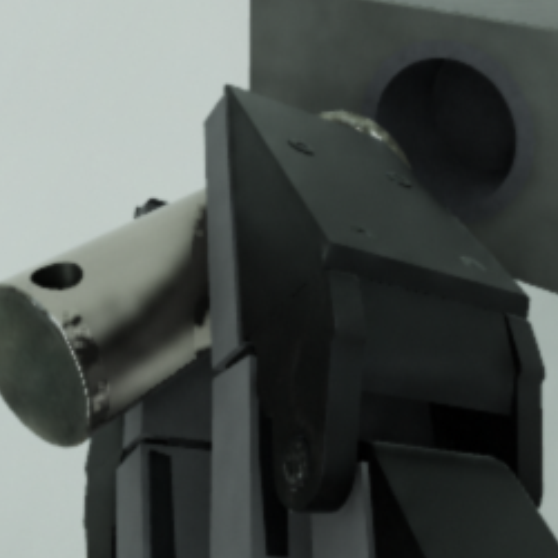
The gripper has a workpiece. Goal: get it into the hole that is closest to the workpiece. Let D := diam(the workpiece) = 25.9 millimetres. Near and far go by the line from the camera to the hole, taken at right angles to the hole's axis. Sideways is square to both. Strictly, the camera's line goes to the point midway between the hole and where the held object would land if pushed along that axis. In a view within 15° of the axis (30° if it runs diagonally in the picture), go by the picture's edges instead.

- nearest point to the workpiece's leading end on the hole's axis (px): [392, 163]

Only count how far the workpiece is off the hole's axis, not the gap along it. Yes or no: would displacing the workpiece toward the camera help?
Yes

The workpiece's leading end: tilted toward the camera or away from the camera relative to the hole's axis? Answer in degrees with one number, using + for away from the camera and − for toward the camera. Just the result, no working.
-0.2
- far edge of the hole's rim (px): [386, 166]

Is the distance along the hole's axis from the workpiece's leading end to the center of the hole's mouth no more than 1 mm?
no
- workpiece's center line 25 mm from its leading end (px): [258, 237]
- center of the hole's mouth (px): [441, 135]
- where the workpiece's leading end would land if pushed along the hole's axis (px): [402, 155]
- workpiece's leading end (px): [351, 184]
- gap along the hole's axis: 17.3 mm
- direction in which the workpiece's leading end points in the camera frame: [0.60, -0.34, 0.73]
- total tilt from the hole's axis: 0.2°
